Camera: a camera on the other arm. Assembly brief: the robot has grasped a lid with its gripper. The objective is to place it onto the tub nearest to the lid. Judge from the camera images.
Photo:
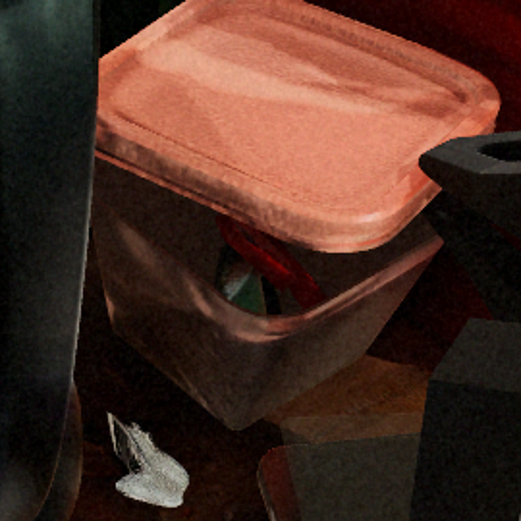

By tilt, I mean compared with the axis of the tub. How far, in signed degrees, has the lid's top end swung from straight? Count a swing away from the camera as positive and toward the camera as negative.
+3°
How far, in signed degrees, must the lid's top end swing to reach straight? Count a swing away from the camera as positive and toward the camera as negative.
-3°
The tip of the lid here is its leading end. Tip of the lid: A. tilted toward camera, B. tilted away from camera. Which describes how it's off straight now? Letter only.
A
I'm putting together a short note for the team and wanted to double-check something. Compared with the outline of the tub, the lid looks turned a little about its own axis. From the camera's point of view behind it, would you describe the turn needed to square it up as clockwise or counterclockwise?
Clockwise
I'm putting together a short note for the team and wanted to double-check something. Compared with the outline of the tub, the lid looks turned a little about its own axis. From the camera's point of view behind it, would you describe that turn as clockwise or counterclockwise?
Counterclockwise
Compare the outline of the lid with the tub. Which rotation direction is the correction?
Clockwise
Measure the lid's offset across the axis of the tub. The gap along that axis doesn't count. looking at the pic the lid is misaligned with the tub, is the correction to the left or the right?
to the right
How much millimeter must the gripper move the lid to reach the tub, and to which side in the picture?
1.5 mm to the right
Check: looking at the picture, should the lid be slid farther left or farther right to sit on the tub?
Farther right
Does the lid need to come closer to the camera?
No.
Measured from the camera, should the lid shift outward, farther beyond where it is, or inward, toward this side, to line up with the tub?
Outward
